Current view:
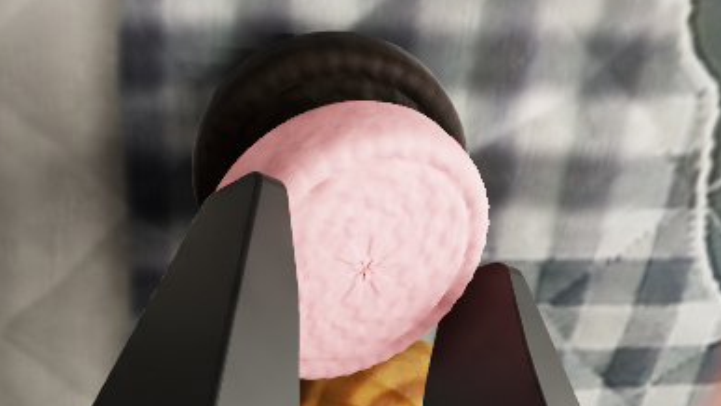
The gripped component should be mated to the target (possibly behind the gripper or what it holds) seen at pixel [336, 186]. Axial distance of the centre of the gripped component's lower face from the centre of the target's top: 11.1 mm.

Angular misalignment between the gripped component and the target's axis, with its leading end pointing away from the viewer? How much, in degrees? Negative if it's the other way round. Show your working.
Leading end at (332, 227)
10 mm back along its center line: (364, 269)
If it were straight, that would be at (343, 266)
The difference has a component of 11.4 px away from the viewer
At about 6.52 px/mm, that's 11.4 / 6.52 = 1.7 mm
Its tail end leans asin(1.7 / 10) = 10° that way, so its leading end points toward the viewer
=> -10
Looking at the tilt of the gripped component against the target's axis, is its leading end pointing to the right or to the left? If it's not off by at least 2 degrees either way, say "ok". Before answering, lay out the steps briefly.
Leading end at (332, 227)
10 mm back along its center line: (364, 269)
If it were straight, that would be at (343, 266)
The difference has a component of 19.8 px to the right
At about 7.83 px/mm, that's 19.8 / 7.83 = 2.5 mm
Its tail end leans asin(2.5 / 10) = 14° that way, so its leading end points to the left
=> left
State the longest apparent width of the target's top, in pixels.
274 px
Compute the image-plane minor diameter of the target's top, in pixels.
242 px
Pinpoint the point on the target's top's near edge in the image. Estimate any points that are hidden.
(299, 58)
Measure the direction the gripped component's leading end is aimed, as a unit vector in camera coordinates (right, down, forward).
[-0.42, -0.53, 0.73]
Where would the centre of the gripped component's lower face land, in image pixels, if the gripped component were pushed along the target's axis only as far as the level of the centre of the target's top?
(322, 190)
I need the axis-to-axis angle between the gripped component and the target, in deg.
18 degrees
